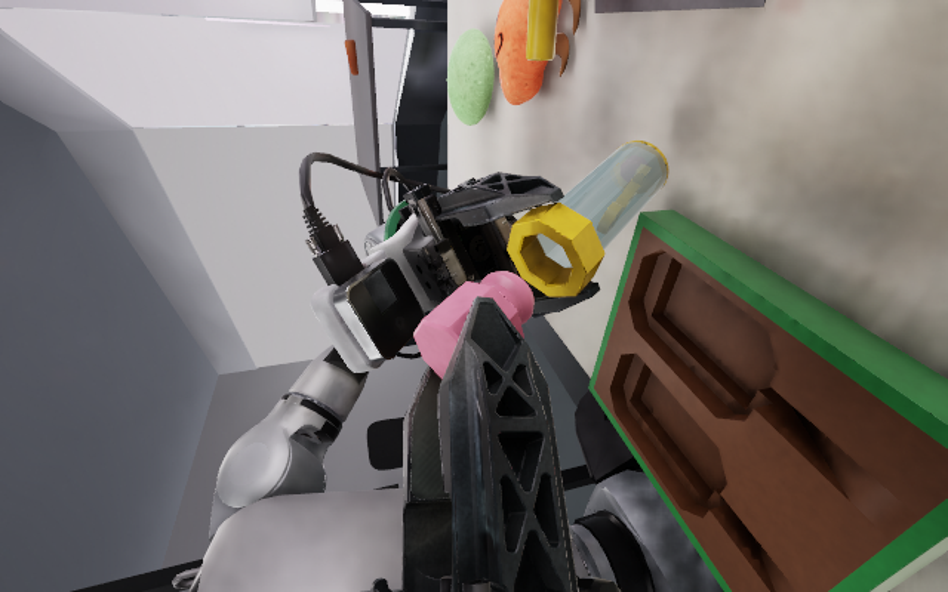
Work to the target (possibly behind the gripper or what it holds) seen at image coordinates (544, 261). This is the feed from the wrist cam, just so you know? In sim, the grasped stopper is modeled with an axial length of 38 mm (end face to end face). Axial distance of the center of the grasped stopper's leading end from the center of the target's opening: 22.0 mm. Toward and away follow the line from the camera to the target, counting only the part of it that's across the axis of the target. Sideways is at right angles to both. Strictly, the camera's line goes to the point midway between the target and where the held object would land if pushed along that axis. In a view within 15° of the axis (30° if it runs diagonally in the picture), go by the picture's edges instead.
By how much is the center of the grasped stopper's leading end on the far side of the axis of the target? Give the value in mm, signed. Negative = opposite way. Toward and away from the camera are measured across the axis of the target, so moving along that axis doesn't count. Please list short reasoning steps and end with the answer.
Leading end at (512, 292), target at (544, 261)
Gap along the axis ≈ 22.0 mm
Pushed straight in, it lands at (546, 259)
Its miss has a component of 2.7 px towards the camera
Scale that way ≈ 1.64 px/mm
Offset = 2.7 / 1.64 = 1.6 mm
Answer: -1.6

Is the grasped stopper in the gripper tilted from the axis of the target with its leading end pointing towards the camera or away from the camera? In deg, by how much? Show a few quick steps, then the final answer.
If it were straight, the grasped stopper would be seen about 57° from end-on
It's seen about 50° from end-on
Its rear end leans 57 - 50 = 7° towards the camera, so its leading end points away from the camera
Answer: away, 7 degrees

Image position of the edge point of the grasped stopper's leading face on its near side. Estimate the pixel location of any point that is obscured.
(525, 279)

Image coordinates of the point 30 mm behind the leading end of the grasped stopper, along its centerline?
(461, 343)

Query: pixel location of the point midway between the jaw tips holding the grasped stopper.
(463, 322)

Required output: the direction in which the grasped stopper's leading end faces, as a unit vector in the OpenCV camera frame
[0.60, -0.55, 0.58]

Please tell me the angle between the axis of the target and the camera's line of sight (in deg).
51 degrees

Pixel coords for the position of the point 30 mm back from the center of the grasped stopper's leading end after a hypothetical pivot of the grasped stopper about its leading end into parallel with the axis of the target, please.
(457, 345)
